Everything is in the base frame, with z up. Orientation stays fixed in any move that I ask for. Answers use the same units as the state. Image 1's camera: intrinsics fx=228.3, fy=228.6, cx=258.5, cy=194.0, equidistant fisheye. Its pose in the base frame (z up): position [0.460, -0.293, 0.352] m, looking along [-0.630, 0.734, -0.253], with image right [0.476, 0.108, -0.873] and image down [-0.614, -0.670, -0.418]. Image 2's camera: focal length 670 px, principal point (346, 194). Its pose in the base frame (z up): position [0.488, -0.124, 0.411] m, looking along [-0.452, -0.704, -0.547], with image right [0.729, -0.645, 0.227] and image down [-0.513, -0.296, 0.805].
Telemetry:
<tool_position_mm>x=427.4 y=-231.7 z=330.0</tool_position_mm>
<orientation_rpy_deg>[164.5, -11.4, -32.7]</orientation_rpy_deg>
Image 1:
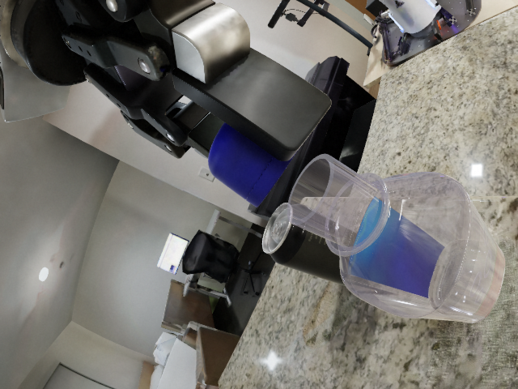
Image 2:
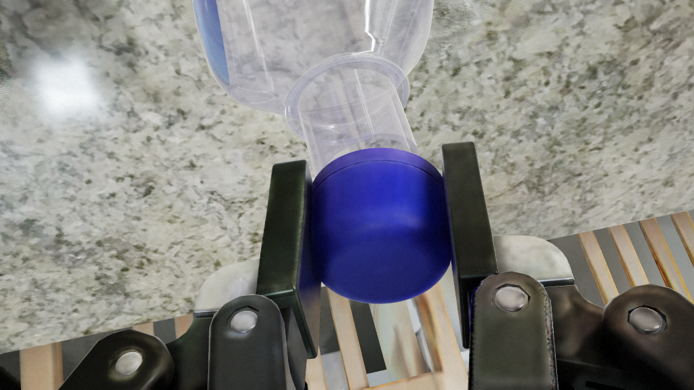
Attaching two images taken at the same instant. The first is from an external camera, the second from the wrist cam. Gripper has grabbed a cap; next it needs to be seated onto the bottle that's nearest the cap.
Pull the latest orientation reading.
[164.5, -11.4, -32.7]
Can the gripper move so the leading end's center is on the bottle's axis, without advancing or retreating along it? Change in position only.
x=-1.5 y=-2.2 z=0.0
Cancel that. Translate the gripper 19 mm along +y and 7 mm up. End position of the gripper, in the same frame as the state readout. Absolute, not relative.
x=427.4 y=-212.7 z=337.0
